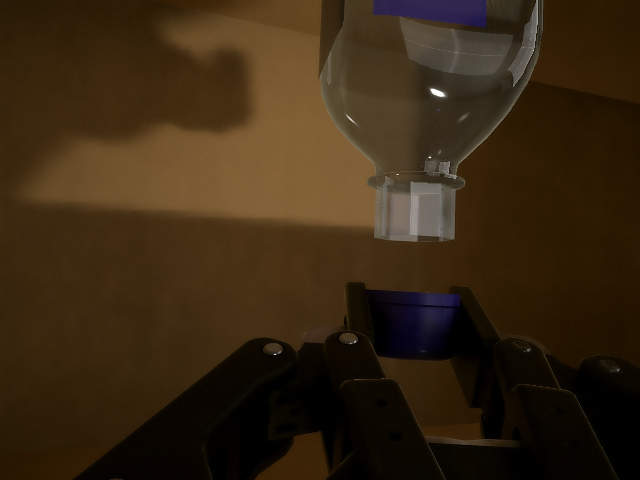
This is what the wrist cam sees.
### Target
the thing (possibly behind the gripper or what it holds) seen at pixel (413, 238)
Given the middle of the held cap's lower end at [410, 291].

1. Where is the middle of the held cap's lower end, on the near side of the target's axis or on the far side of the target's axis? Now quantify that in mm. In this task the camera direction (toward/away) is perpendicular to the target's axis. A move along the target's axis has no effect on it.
Unclear from this view: somewhere between 11 mm to the near side and 5 mm to the far side. A closer look or another angle would help.
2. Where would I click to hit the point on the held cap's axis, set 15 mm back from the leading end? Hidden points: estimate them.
[408, 339]
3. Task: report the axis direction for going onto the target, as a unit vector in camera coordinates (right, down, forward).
[0.04, -1.00, 0.08]
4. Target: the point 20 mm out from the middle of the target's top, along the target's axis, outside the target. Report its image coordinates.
[411, 300]
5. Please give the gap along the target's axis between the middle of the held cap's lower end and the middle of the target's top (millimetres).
17
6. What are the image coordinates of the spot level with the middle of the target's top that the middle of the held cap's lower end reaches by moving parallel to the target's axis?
[411, 238]
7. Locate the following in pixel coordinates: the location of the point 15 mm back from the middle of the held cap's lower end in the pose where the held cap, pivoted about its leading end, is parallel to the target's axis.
[409, 339]
